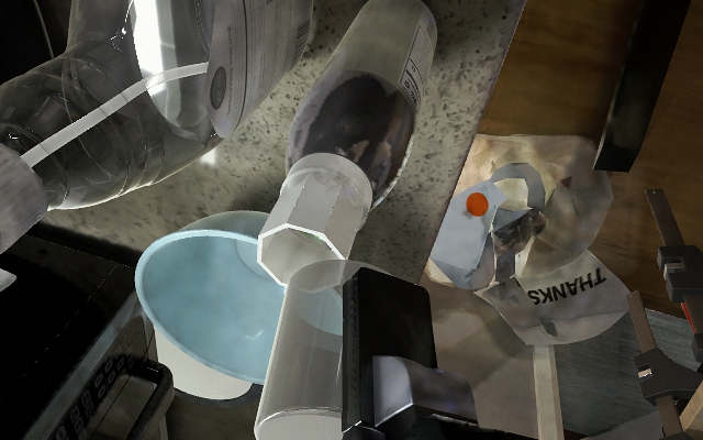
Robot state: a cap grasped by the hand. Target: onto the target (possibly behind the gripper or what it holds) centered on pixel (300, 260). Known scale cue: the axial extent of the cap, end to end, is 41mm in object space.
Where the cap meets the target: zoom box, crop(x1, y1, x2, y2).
crop(200, 70, 570, 440)
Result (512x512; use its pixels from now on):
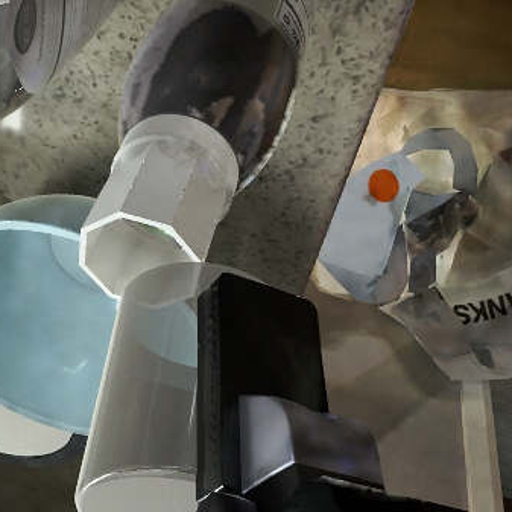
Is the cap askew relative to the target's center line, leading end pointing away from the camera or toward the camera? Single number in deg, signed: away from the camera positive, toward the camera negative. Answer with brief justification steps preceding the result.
Leading end at x=204, y=321
30 mm back along its center line: x=183, y=459
If it were straight, that would be at x=167, y=451
The difference has a component of 3.2 px away from the camera
At about 3.05 px/mm, that's 3.2 / 3.05 = 1.0 mm
Its rear end leans asin(1.0 / 30) = 2° that way, so its leading end points toward the camera
Final answer: -2
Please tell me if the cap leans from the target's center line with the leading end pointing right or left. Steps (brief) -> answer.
Leading end at x=204, y=321
30 mm back along its center line: x=183, y=459
If it were straight, that would be at x=167, y=451
The difference has a component of 18.9 px right
At about 5.76 px/mm, that's 18.9 / 5.76 = 3.3 mm
Its rear end leans asin(3.3 / 30) = 6° that way, so its leading end points left
Final answer: left
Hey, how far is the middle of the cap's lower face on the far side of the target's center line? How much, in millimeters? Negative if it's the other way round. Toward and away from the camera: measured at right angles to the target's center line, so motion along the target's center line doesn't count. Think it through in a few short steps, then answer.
Leading end at x=204, y=321, target at x=138, y=263
Gap along the axis ≈ 15.1 mm
Pushed straight on, it lands at x=219, y=270
Its miss has a component of 20.3 px toward the camera
Scale that way ≈ 3.09 px/mm
Offset = 20.3 / 3.09 = 6.6 mm
Final answer: -6.6
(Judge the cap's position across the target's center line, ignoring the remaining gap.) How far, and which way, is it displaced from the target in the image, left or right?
17.5 mm right
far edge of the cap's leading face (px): x=184, y=367
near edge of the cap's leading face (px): x=228, y=266
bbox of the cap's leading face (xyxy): [118, 262, 291, 371]
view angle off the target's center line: 47°
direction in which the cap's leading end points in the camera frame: [0.11, -0.68, 0.72]
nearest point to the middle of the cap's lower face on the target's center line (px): x=118, y=312
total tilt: 7°
